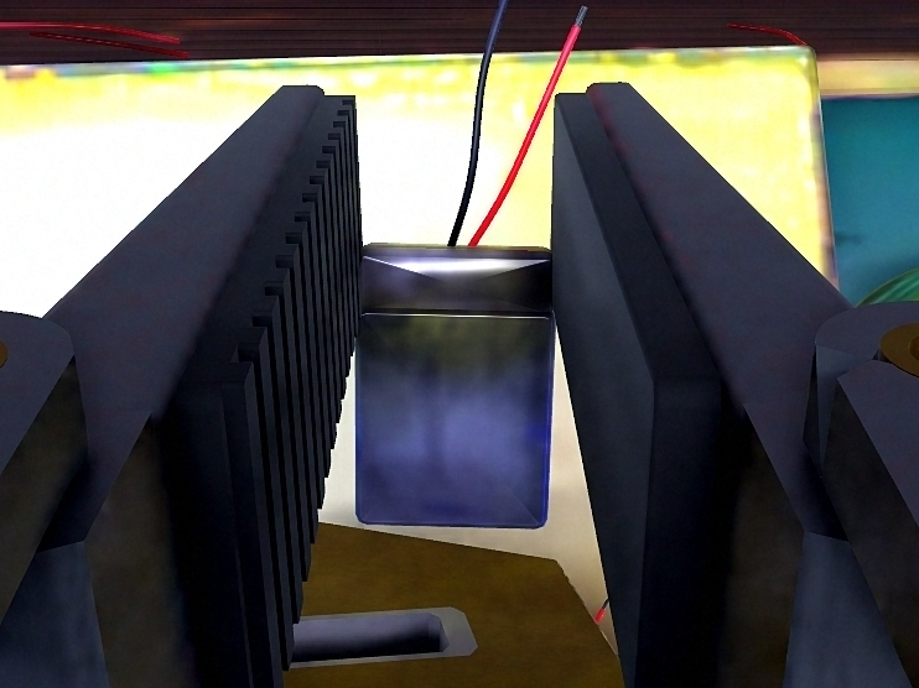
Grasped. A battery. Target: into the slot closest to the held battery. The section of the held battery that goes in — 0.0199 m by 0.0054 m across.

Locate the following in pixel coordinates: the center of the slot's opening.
(332, 638)

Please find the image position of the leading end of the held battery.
(451, 519)

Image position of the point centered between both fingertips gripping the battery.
(456, 201)

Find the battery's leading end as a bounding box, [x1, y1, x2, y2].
[354, 507, 547, 532]

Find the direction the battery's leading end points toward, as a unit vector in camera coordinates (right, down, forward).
[-0.02, 0.97, 0.26]

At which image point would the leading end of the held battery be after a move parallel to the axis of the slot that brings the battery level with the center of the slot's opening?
(449, 614)

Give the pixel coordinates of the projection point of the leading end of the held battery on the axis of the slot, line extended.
(332, 539)

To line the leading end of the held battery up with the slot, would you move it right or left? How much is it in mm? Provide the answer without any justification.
left, 12.2 mm

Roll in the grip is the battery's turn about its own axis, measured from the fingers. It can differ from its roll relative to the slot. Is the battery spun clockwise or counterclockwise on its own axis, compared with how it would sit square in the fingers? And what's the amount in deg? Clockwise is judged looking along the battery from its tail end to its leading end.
clockwise, 1 deg

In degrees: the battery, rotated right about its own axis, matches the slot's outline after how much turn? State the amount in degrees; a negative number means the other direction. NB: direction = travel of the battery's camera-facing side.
11

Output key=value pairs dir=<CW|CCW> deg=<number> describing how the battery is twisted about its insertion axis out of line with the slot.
dir=CW deg=11

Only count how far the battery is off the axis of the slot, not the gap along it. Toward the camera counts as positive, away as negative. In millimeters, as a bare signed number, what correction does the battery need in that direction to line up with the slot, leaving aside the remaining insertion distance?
5.3

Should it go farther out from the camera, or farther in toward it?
Farther in toward the camera, 5.3 mm.

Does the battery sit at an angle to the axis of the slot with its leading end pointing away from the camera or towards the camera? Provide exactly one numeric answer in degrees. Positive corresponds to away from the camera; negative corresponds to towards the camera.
1
